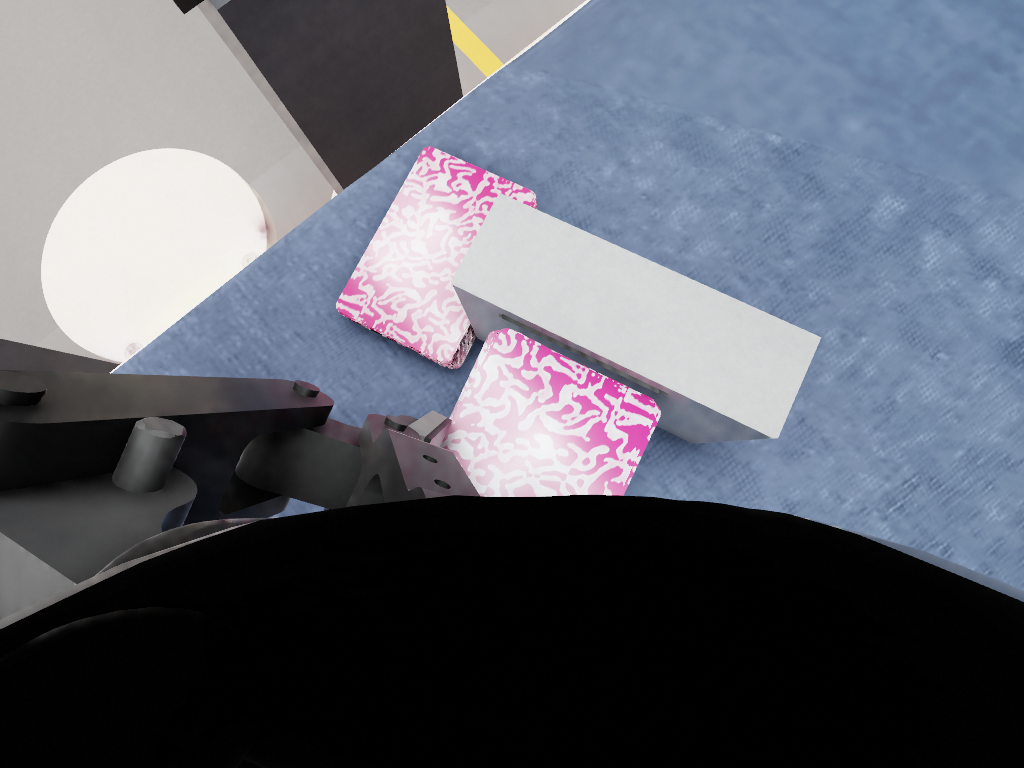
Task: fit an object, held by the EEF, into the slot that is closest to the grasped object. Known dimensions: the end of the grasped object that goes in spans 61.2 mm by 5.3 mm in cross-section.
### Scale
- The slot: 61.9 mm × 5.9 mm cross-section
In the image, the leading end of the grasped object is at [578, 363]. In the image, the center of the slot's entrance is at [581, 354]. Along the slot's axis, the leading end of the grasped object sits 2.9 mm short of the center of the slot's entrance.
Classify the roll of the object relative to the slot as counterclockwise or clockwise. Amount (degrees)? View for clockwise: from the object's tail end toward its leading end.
Clockwise, 6.5°

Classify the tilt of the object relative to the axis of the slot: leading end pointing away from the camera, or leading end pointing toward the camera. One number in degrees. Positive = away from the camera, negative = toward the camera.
0.6
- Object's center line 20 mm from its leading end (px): [553, 418]
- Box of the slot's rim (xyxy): [497, 314, 671, 396]
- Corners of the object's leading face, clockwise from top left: [501, 323], [658, 399], [652, 400], [501, 327]
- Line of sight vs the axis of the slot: 76.2°
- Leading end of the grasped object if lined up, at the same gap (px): [577, 362]
